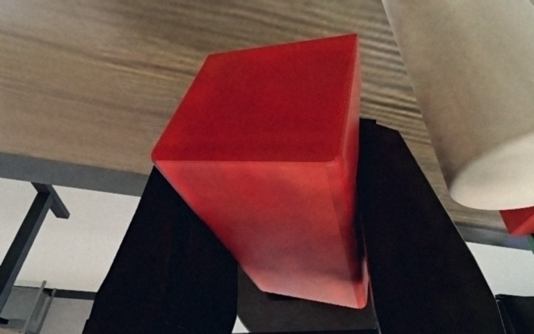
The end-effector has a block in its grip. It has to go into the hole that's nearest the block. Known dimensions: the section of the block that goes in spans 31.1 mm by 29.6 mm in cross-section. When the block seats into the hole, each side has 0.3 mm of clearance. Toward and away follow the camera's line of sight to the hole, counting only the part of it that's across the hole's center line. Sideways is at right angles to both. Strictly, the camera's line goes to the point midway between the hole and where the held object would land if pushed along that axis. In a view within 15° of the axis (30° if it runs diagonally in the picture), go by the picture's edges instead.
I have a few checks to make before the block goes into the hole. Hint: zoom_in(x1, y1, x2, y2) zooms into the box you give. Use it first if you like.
zoom_in(90, 4, 420, 334)
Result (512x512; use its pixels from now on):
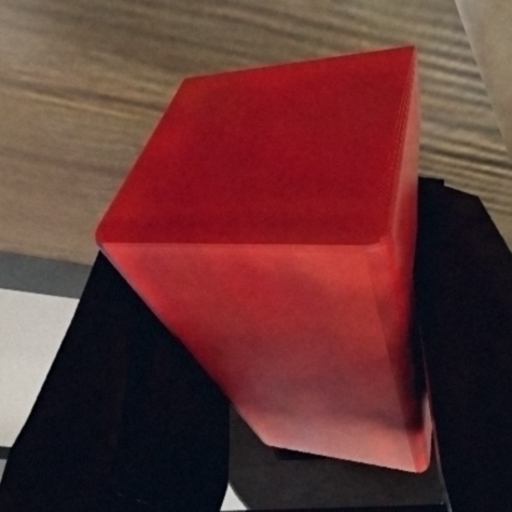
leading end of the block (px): (351, 383)
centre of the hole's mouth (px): (333, 393)
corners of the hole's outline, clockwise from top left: (274, 344), (390, 330), (407, 454), (272, 461)
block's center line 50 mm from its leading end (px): (282, 207)
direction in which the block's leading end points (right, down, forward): [0.29, 0.62, 0.73]
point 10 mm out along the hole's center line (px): (325, 380)
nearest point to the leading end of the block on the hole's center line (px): (310, 355)
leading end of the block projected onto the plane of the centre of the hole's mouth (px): (368, 418)

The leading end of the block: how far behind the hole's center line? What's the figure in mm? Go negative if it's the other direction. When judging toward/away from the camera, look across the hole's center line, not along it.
-9.4

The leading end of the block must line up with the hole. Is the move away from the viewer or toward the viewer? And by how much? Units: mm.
away, 9.4 mm

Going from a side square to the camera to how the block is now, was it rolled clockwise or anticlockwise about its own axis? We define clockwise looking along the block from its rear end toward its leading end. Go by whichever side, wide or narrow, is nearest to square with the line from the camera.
clockwise

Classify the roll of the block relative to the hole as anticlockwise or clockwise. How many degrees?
clockwise, 13 degrees

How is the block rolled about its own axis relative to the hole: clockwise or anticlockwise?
clockwise

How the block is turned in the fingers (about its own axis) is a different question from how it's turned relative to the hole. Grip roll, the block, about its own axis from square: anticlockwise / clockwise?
clockwise

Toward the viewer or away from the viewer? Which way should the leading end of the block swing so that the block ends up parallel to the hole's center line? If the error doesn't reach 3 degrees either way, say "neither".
away

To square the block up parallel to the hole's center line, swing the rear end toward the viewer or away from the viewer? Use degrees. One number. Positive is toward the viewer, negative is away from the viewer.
+5
